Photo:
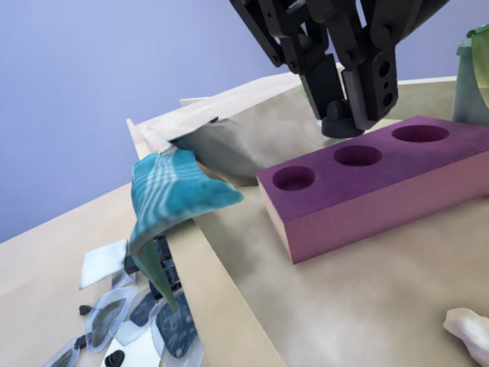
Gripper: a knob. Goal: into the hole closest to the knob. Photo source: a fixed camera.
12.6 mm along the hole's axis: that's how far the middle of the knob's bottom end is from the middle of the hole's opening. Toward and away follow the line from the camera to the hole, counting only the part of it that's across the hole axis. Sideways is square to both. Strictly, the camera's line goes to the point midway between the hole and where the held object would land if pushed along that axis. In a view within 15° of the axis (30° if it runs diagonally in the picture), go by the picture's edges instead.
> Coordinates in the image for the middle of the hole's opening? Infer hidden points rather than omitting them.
(356, 155)
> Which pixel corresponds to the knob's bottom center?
(342, 131)
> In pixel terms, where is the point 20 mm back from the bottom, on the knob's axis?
(344, 101)
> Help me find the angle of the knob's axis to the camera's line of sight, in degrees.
71 degrees
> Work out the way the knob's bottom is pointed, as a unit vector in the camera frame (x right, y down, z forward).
[0.19, 0.84, 0.50]
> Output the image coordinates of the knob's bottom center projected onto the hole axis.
(356, 137)
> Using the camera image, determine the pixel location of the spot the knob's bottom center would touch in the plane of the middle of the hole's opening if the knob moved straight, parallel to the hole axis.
(342, 148)
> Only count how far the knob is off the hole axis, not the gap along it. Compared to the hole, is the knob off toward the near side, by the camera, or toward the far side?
Toward the far side, 11 mm.
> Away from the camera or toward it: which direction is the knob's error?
Away from the camera.
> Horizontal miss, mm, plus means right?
-8 mm
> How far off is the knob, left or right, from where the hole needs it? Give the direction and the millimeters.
8 mm left
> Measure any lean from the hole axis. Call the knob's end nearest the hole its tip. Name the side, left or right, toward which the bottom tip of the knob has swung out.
left
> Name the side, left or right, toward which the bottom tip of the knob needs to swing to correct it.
right
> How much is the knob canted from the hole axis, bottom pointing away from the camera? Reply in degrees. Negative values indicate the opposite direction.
-3
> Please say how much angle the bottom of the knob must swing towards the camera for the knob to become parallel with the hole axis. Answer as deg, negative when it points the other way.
-3
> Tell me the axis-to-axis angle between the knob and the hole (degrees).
5 degrees
